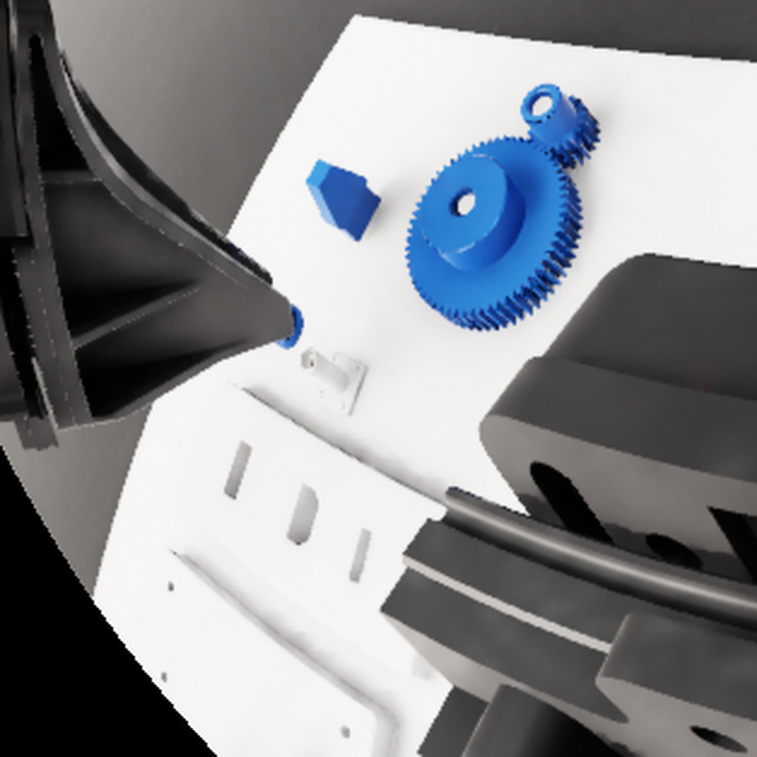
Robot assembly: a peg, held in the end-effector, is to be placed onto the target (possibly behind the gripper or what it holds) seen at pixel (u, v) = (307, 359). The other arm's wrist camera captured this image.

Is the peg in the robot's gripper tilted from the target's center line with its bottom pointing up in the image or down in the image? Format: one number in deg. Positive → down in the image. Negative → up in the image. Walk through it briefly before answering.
Bottom at x=290, y=328
10 mm back along its center line: x=267, y=313
If it were straight, that would be at x=268, y=310
The difference has a component of 2.6 px down in the image
At about 3.12 px/mm, that's 2.6 / 3.12 = 0.8 mm
Its upper end leans asin(0.8 / 10) = 5° that way, so its bottom points up in the image
=> -5
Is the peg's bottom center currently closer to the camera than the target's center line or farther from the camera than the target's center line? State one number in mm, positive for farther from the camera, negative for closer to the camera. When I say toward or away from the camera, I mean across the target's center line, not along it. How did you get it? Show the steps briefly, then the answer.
Bottom at x=290, y=328, target at x=307, y=359
Gap along the axis ≈ 5.0 mm
Pushed straight on, it lands at x=301, y=336
Its miss has a component of 15.4 px farther from the camera
Scale that way ≈ 2.04 px/mm
Offset = 15.4 / 2.04 = 7.5 mm
=> 7.5
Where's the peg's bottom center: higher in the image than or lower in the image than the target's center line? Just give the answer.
Higher
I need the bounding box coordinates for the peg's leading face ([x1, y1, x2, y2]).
[277, 306, 304, 350]
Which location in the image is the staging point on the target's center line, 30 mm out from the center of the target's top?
x=237, y=307
